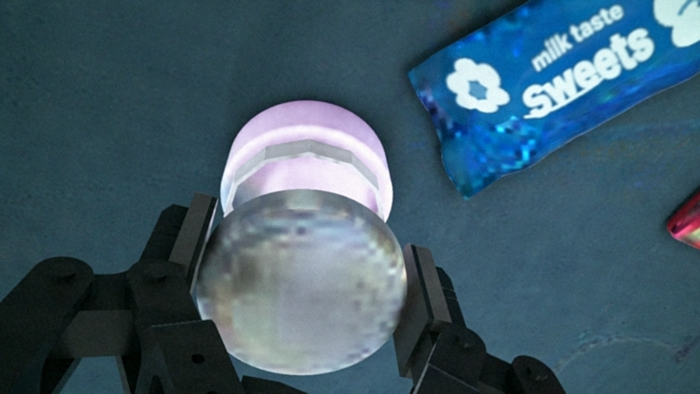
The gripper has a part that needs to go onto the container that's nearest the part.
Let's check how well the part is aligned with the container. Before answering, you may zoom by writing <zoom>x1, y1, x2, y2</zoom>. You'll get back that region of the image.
<zoom>160, 24, 530, 394</zoom>
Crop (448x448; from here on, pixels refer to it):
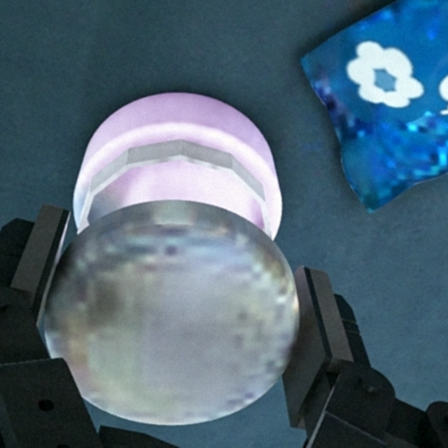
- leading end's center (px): (173, 307)
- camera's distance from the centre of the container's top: 20.2 cm
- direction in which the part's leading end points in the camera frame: [-0.05, -0.50, 0.87]
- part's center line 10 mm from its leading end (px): (173, 333)

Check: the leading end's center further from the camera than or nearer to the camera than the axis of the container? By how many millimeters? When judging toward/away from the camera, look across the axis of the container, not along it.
nearer, 3 mm

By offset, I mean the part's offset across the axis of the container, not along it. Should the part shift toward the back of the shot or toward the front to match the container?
Toward the back
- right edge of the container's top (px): (271, 240)
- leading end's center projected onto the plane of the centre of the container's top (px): (176, 229)
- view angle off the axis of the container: 39°

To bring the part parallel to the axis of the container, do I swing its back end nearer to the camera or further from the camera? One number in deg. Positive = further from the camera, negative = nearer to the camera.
7

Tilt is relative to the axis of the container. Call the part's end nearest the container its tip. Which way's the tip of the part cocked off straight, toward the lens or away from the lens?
Away
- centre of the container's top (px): (175, 237)
